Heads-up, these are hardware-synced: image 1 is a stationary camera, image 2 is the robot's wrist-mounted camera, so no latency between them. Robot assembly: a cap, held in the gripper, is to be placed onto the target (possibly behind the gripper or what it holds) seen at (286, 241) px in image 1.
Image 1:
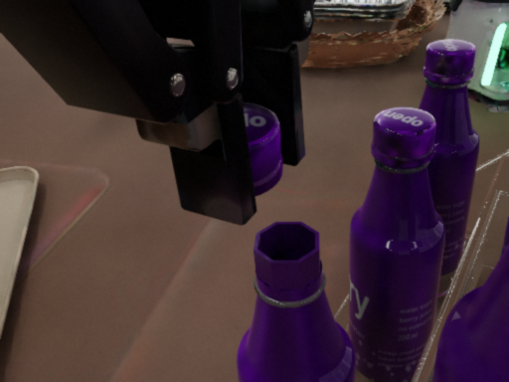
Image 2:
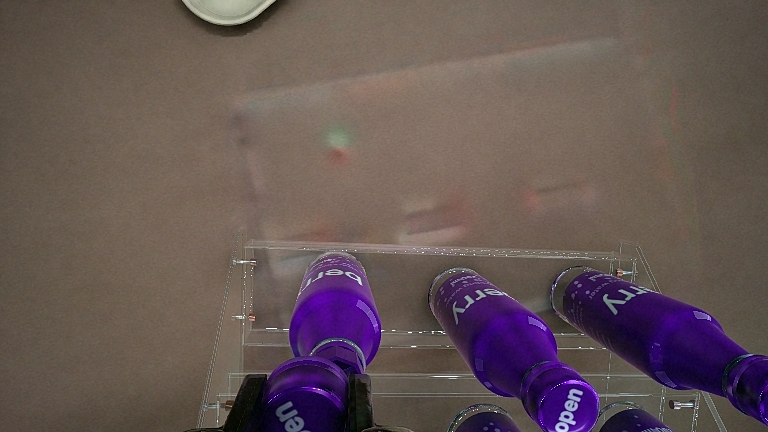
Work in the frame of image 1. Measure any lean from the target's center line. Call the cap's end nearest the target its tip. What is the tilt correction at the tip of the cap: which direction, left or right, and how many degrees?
Right, 3°
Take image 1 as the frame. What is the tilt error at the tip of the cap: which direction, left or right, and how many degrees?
Left, 3°
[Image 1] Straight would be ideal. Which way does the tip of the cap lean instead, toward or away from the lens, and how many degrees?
Away from the lens, 4°
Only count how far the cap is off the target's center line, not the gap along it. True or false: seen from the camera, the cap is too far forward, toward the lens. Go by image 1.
True
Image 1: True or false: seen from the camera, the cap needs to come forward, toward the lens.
False
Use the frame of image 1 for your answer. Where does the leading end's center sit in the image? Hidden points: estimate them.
(235,170)
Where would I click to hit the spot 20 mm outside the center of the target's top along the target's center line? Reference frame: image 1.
(283,193)
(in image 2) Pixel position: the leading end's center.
(308,396)
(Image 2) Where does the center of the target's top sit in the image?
(336,385)
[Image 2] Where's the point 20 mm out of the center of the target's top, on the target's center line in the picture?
(336,410)
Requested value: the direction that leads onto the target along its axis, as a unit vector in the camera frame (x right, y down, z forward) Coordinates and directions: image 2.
[-0.10, -0.09, 0.99]
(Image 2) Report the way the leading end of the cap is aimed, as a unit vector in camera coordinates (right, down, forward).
[-0.06, -0.17, 0.98]
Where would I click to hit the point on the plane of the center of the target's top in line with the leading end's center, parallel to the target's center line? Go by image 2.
(312,359)
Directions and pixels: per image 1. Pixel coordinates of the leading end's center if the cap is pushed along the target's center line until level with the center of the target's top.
(245,249)
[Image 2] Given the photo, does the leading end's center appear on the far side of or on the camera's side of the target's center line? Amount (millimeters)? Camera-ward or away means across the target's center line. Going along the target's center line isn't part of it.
11 mm to the camera's side
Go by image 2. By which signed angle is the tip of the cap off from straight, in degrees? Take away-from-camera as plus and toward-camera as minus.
-5°
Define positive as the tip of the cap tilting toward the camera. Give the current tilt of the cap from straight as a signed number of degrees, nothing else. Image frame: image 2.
5
